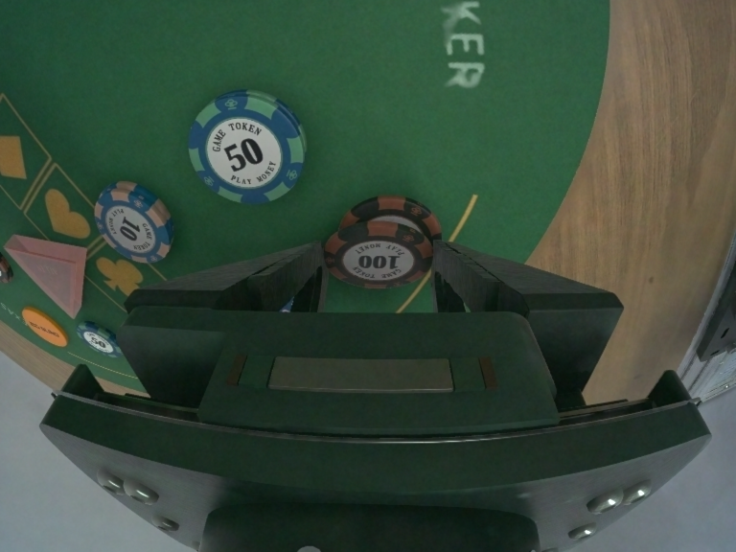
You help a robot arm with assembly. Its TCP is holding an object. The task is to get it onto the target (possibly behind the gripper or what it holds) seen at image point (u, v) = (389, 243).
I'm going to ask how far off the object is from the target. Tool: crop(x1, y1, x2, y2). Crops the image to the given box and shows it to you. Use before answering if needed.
crop(290, 140, 500, 350)
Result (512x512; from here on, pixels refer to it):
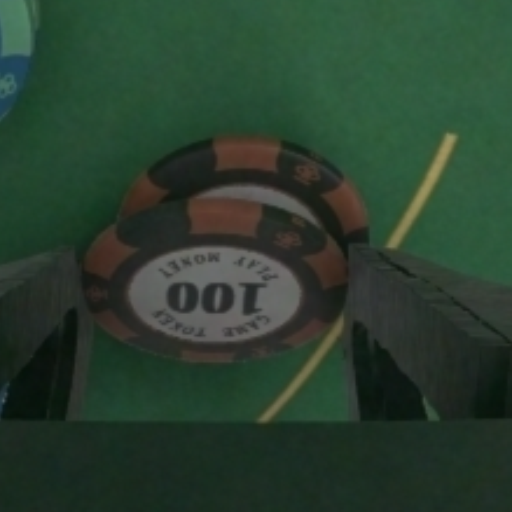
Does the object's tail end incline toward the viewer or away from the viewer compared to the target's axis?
Away
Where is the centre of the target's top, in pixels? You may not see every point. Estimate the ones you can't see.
(242, 252)
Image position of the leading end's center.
(215, 280)
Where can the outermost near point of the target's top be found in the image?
(243, 143)
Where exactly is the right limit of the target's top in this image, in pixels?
(370, 252)
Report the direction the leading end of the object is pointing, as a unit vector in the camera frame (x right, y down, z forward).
[0.02, -0.86, 0.52]
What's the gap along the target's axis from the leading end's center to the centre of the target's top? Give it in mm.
6.6 mm
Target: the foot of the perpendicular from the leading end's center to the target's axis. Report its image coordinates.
(243, 280)
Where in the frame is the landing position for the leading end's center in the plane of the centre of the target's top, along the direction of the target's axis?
(215, 252)
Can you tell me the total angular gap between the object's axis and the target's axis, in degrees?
13
